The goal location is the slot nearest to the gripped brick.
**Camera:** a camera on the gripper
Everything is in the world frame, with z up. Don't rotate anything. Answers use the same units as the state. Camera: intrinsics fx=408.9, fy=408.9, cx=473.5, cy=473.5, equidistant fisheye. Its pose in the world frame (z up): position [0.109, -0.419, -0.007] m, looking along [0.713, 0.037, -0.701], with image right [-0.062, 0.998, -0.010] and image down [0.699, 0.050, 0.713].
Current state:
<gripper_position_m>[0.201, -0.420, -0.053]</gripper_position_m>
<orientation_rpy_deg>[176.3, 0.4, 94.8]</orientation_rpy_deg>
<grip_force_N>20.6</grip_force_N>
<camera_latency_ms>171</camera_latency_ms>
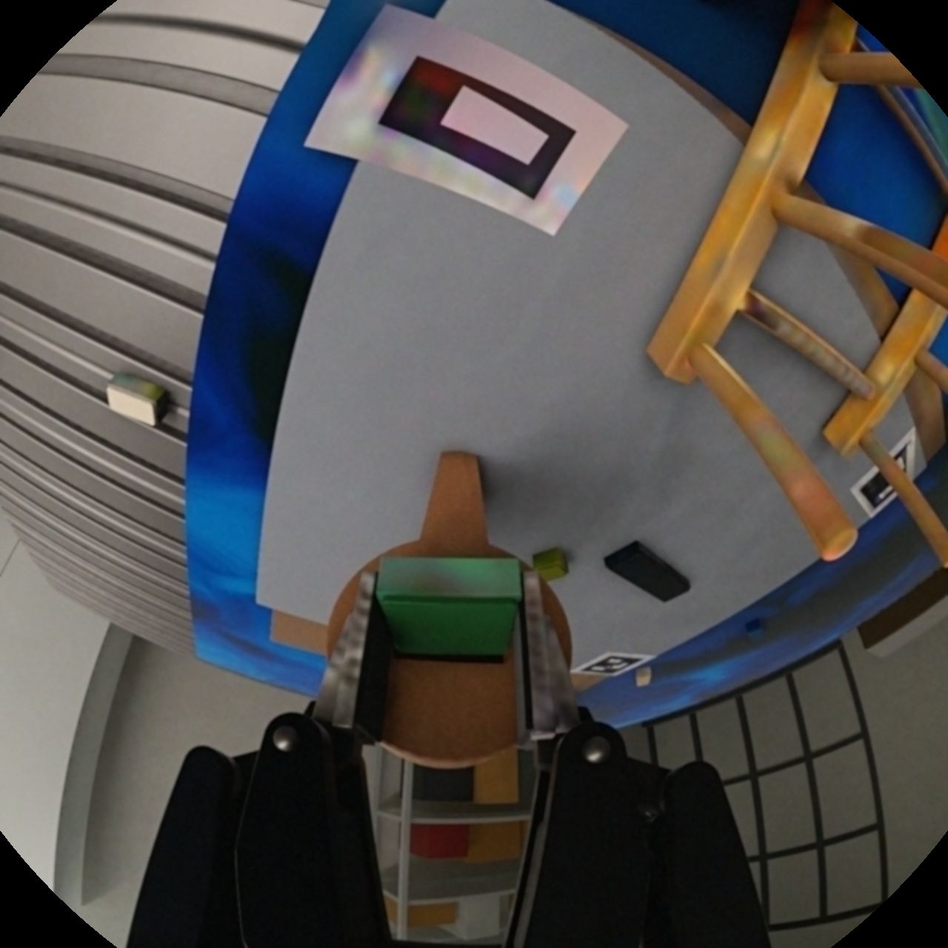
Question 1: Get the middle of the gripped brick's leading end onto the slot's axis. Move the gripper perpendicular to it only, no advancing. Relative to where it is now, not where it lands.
[0.000, -0.001, -0.002]

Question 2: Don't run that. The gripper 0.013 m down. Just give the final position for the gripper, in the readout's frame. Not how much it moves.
[0.201, -0.420, -0.066]
